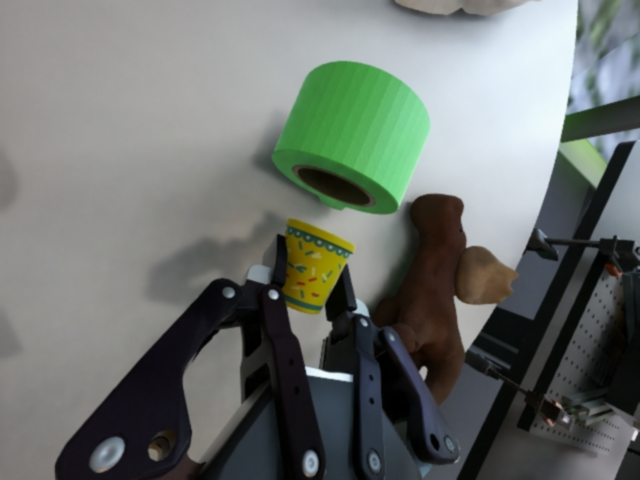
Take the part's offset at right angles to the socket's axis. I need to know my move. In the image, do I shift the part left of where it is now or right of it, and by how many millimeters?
Left of it, 4.5 mm
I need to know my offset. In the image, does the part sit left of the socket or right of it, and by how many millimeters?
Right of it, 4.5 mm
